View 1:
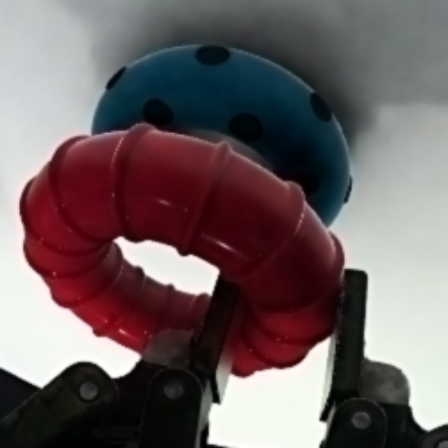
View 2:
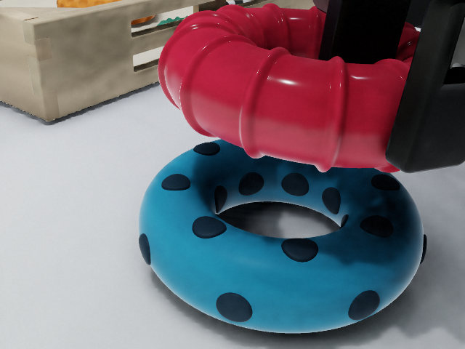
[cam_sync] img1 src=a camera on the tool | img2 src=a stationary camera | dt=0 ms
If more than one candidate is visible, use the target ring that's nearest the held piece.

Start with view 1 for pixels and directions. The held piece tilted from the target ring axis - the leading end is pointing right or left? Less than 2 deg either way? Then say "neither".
neither
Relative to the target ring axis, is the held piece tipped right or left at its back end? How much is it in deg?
left, 2 deg
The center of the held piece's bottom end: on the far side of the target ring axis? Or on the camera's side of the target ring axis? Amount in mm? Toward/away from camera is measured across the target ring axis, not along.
camera's side, 8 mm
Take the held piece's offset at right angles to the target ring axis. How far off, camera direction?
8 mm too close to the camera.
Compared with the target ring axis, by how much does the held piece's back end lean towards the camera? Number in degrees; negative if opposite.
3
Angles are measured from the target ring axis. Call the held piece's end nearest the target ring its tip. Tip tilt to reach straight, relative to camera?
3° toward the camera.
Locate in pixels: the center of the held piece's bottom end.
(190, 235)
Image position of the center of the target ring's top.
(204, 196)
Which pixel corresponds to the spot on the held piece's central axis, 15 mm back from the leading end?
(174, 274)
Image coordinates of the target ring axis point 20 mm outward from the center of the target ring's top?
(188, 243)
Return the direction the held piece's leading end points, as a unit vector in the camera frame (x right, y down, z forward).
[0.20, -0.59, 0.78]
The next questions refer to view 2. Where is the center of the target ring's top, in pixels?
(282, 180)
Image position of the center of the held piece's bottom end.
(310, 118)
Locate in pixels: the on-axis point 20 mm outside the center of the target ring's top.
(287, 125)
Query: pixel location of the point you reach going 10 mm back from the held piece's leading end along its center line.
(315, 88)
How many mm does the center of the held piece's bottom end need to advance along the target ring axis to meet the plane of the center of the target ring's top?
22 mm
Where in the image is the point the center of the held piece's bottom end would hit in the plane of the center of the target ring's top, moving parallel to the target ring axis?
(303, 178)
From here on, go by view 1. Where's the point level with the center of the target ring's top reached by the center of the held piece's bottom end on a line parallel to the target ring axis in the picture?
(208, 182)
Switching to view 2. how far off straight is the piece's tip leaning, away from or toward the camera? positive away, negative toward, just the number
-3°
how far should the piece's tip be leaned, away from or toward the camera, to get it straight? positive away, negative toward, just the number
+3°
